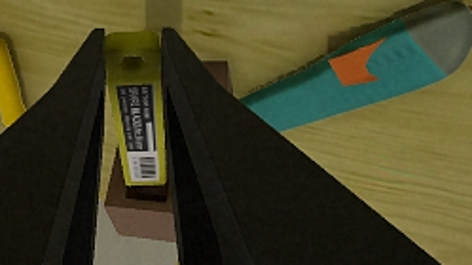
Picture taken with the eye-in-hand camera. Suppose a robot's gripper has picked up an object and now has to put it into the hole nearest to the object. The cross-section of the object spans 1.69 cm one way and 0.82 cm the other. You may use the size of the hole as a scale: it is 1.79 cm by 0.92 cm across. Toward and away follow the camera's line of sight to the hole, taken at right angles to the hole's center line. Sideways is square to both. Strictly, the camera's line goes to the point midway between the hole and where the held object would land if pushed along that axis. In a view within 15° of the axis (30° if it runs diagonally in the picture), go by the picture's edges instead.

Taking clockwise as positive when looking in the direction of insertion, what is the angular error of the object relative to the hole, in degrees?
-11.0°
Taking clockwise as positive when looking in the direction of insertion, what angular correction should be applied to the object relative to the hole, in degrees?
11.0°
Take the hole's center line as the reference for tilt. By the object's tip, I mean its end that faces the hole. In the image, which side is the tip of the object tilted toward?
Left
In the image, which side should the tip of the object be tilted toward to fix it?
Right
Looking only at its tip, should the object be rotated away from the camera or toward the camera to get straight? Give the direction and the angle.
Toward the camera, 13.9°
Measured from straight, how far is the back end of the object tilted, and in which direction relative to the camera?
13.9°, toward the camera
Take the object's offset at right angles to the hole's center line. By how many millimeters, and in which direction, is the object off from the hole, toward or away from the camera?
4 mm away from the camera
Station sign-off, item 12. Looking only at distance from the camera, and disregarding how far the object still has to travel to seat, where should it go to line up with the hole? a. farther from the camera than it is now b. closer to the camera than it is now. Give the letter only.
b
